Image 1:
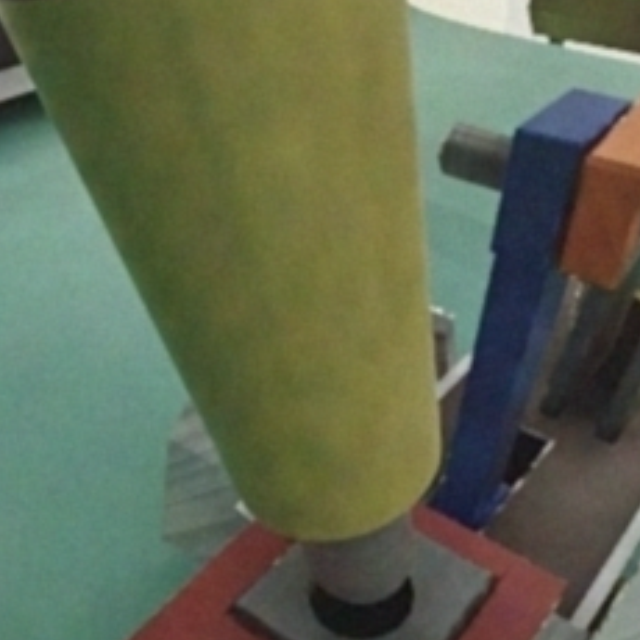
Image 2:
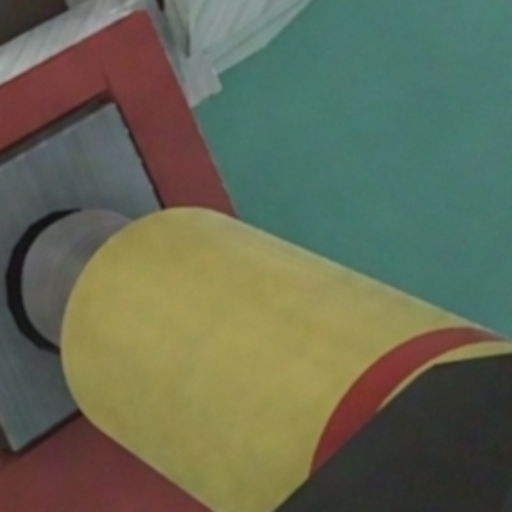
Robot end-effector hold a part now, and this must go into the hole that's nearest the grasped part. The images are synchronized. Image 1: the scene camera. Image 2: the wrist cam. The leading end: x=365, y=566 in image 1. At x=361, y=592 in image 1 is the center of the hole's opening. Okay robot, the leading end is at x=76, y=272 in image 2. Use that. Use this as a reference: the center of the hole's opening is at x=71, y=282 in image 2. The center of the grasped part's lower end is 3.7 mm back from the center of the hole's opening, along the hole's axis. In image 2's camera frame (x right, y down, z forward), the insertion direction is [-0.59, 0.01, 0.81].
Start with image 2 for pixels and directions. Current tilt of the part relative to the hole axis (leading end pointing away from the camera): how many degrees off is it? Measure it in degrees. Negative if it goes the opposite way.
2.8

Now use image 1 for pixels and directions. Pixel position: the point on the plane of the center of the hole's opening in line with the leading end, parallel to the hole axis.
x=364, y=581

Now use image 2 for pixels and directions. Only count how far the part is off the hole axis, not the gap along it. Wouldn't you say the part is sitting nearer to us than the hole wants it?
Yes

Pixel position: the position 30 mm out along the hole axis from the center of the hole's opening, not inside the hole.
x=237, y=300

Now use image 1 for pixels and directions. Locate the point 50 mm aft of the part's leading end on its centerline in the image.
x=253, y=162

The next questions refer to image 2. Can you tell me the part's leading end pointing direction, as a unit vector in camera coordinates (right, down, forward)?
[-0.52, -0.17, 0.84]

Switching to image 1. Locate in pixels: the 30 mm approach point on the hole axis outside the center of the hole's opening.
x=373, y=427

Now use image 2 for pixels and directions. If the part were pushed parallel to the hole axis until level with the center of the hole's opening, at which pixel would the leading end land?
x=58, y=270

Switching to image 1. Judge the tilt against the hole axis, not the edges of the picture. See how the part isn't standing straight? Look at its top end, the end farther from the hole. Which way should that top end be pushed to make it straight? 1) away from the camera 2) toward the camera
1
